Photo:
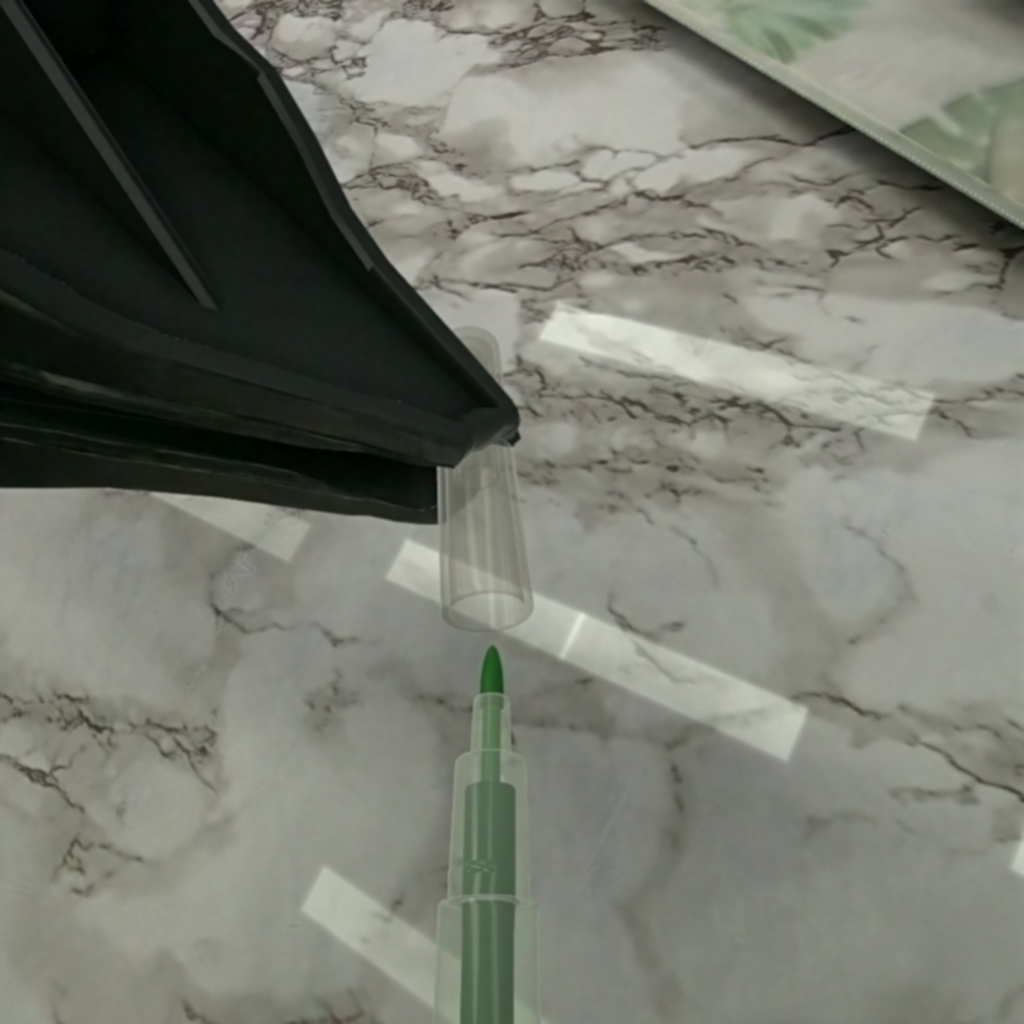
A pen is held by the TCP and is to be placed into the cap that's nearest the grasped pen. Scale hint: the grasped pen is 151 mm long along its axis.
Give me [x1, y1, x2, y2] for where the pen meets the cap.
[300, 500, 700, 900]
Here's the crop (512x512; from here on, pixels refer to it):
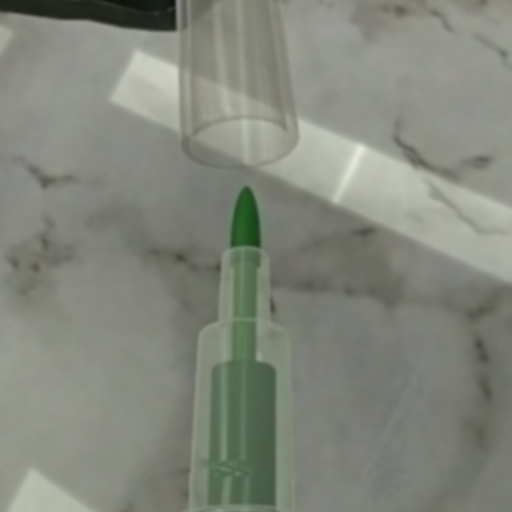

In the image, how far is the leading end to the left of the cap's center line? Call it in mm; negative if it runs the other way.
-0.3

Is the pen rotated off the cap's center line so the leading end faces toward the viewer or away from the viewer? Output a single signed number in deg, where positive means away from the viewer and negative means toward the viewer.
-1

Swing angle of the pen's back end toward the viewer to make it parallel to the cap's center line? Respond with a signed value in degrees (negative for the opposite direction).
1

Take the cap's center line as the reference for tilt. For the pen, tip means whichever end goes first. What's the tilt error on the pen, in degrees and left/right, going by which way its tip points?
5° right

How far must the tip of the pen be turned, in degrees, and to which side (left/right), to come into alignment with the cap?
5 degrees, left

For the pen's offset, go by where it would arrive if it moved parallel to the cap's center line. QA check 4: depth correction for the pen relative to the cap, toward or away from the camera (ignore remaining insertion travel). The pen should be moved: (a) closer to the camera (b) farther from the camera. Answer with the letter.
a

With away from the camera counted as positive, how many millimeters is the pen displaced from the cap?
2.3 mm
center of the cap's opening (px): (240, 143)
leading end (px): (246, 186)
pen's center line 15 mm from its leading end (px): (244, 357)
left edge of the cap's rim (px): (191, 147)
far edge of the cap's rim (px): (241, 165)
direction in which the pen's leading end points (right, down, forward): [0.00, -0.84, 0.54]
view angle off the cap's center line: 62°
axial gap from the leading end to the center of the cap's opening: 3.0 mm
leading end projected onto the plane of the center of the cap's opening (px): (243, 155)
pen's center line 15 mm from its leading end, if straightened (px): (260, 355)
